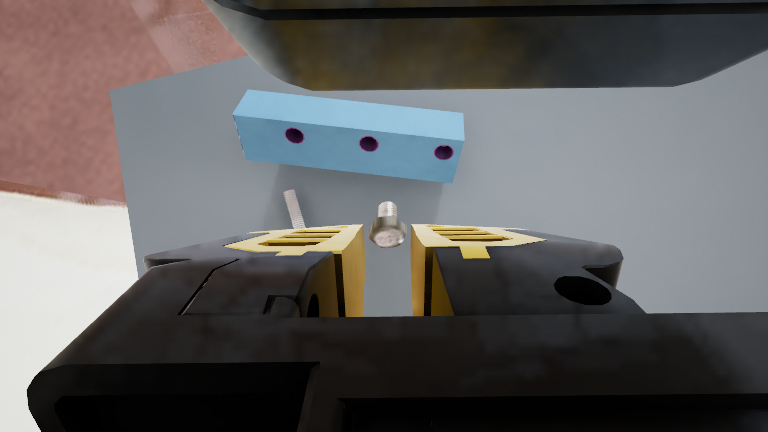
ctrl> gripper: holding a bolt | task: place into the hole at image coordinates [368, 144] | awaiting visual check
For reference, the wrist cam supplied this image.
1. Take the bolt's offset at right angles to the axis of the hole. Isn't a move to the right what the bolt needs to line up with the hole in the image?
No

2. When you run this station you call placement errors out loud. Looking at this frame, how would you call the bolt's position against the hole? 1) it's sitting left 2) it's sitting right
2

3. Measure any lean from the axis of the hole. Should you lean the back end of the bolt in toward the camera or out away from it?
away

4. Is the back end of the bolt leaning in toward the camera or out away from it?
toward

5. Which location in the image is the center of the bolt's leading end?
(387, 208)

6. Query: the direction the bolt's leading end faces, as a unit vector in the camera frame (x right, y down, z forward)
[0.01, -0.70, 0.72]

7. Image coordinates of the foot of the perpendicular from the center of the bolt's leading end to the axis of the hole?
(356, 201)

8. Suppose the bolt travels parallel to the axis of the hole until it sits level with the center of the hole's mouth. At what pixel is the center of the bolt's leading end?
(395, 149)

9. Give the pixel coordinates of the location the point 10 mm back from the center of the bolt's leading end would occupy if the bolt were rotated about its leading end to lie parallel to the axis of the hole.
(384, 232)
